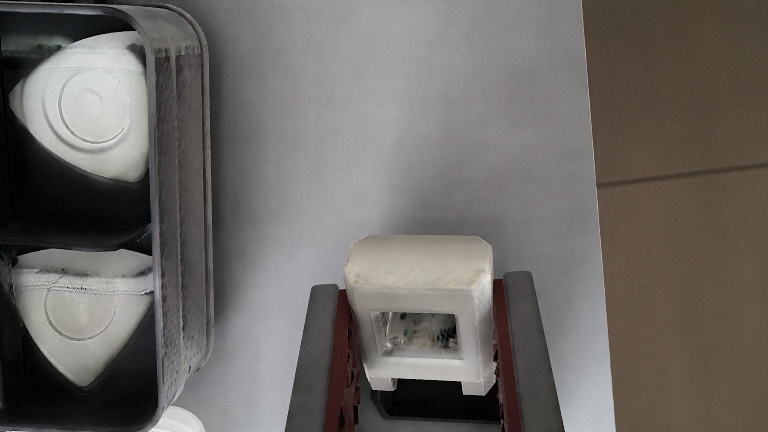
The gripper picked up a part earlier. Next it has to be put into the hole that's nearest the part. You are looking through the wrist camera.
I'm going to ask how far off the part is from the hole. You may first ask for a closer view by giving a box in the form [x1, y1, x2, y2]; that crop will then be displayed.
[340, 170, 600, 430]
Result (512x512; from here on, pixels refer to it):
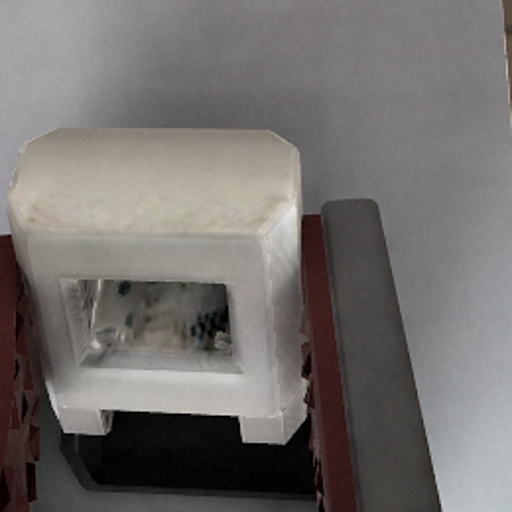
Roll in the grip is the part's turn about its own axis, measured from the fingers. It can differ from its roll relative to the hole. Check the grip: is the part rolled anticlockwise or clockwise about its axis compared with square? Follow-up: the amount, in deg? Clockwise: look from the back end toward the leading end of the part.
7° clockwise
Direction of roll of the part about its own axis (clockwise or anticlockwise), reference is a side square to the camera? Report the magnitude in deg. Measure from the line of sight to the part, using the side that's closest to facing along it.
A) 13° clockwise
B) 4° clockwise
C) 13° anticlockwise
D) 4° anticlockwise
A
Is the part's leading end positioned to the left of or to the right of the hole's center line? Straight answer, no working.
left
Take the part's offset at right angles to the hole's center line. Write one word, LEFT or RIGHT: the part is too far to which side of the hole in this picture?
LEFT
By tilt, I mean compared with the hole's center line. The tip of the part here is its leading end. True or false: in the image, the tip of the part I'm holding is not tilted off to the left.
True
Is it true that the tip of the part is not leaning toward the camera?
No
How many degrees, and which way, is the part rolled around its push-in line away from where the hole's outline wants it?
6° clockwise.
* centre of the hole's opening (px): (206, 425)
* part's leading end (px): (181, 404)
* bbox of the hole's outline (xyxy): [73, 362, 340, 494]
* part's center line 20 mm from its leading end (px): (163, 274)
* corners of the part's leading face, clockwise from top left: (69, 359), (308, 368), (303, 453), (52, 440)
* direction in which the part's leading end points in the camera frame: [0.13, 0.77, 0.63]
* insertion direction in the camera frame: [0.00, 0.73, 0.68]
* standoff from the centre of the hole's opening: 4.3 mm
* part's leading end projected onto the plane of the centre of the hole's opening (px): (180, 427)
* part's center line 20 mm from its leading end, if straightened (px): (189, 281)
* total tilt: 8°
